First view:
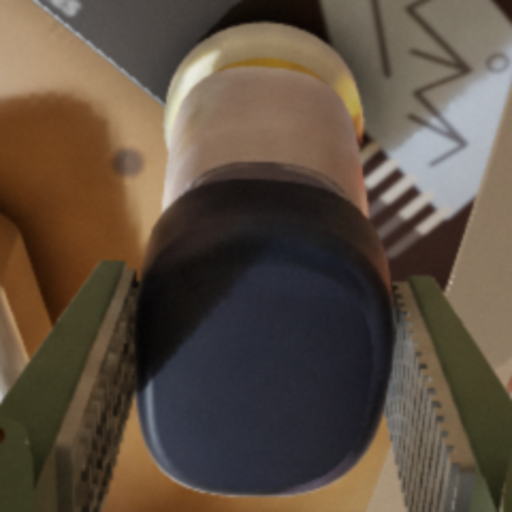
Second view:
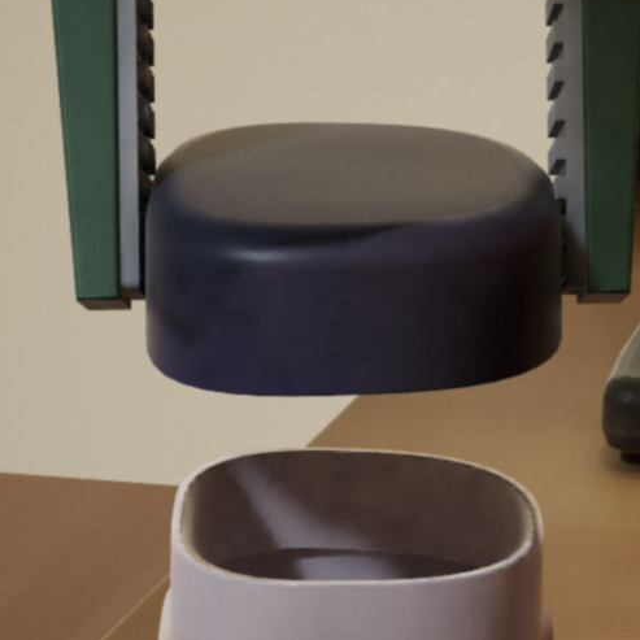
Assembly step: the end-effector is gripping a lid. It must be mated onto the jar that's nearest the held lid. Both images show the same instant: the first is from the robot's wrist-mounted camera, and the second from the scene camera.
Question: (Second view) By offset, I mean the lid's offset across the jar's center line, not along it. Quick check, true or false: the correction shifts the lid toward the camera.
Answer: True

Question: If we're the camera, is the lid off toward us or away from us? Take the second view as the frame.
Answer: away from us
